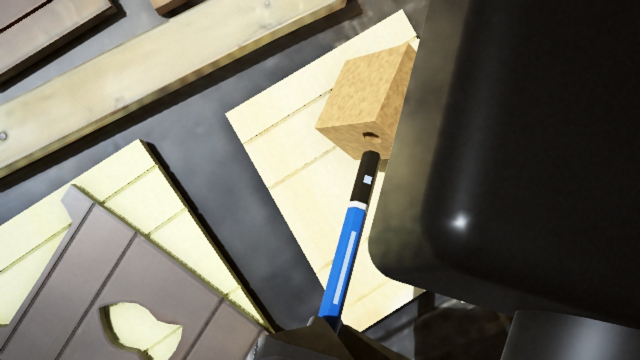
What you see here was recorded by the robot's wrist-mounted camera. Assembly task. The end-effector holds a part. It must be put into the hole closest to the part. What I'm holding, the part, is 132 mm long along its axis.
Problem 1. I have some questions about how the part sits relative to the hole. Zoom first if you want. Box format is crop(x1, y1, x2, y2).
crop(320, 100, 450, 230)
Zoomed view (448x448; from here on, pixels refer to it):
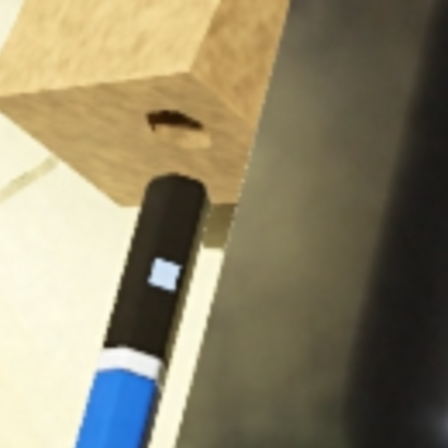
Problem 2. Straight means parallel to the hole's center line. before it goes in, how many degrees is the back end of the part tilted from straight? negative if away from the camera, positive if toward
+4°
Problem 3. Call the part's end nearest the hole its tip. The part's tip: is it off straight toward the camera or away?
Away, by 4°.
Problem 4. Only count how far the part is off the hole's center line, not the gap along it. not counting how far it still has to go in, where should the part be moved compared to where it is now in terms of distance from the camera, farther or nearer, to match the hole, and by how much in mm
farther, 6.5 mm
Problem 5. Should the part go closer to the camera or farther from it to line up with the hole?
Farther
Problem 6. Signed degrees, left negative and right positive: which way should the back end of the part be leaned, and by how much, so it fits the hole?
-7°
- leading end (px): (182, 181)
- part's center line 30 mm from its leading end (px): (119, 419)
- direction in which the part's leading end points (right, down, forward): [0.27, -0.89, 0.36]
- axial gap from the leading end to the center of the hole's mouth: 8.9 mm
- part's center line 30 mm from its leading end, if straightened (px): (85, 411)
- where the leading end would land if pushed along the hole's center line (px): (209, 117)
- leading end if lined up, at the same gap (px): (152, 191)
